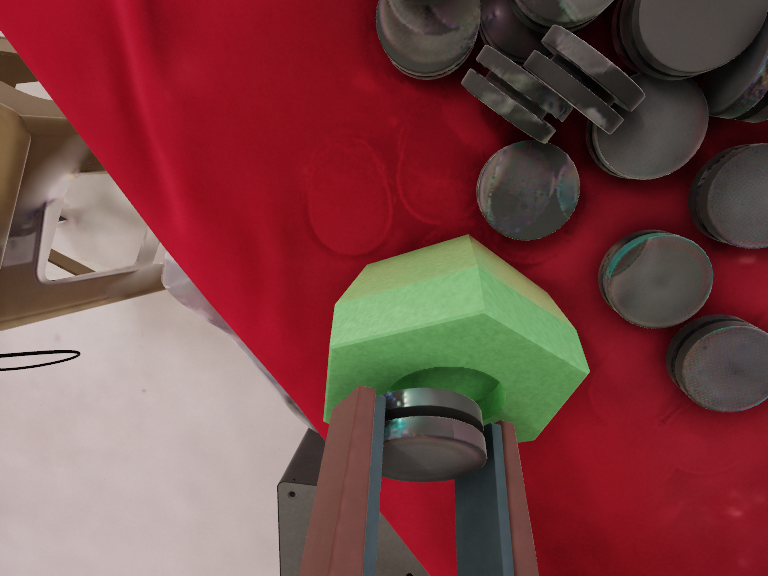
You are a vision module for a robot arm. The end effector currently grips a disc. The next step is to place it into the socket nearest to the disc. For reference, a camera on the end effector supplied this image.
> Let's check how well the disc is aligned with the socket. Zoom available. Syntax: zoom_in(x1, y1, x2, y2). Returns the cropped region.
zoom_in(300, 250, 580, 530)
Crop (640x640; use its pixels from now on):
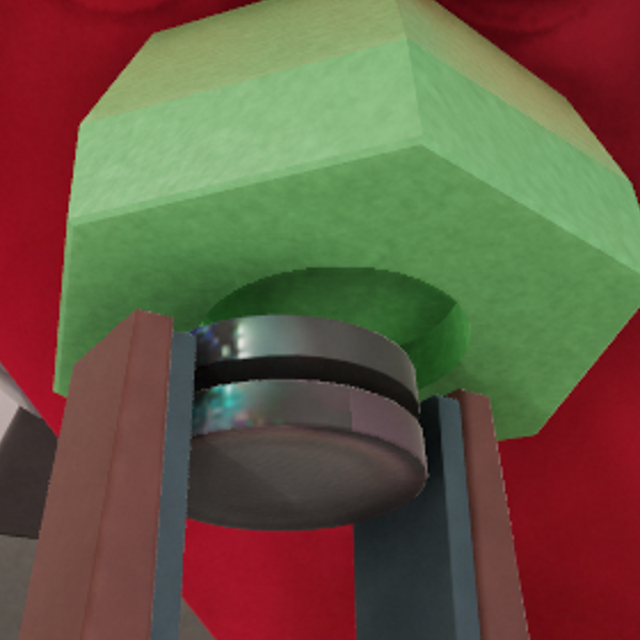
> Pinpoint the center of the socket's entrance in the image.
[332, 343]
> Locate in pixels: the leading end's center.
[277, 378]
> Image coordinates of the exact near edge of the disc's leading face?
[270, 312]
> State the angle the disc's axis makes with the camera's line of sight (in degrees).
65°
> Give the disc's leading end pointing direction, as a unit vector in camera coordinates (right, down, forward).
[0.02, -0.76, 0.65]
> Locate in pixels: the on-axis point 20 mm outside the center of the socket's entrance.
[343, 494]
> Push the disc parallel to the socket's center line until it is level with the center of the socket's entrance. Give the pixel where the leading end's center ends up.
[275, 321]
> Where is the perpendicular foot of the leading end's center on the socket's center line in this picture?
[336, 400]
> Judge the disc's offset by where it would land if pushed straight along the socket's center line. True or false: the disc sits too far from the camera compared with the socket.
False
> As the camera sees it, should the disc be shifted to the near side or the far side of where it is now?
the far side
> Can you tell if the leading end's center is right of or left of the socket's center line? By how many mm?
left, 7.1 mm
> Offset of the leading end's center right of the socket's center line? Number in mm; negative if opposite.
-7.1
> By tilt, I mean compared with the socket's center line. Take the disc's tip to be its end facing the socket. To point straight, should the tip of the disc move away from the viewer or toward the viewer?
away
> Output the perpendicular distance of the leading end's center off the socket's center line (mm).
9.3 mm
